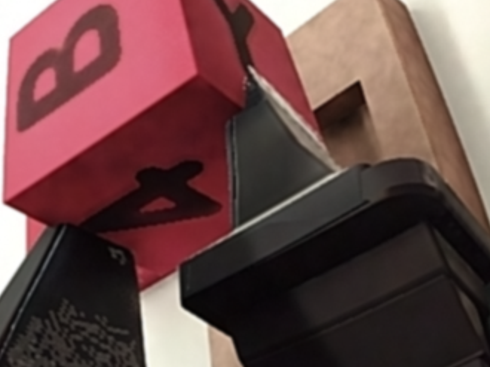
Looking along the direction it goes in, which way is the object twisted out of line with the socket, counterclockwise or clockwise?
It's twisted 6° counterclockwise out of line.

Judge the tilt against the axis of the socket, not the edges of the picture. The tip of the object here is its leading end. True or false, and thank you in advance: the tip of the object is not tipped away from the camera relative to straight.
False

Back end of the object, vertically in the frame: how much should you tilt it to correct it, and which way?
6°, down

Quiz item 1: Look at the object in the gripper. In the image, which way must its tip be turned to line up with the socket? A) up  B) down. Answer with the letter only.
A

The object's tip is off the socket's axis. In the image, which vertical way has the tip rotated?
Down

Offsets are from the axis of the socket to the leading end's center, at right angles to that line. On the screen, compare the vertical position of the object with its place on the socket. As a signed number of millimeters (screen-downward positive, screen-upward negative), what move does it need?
+4.6 mm

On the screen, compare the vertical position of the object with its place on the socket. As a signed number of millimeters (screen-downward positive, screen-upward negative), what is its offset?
-4.6 mm
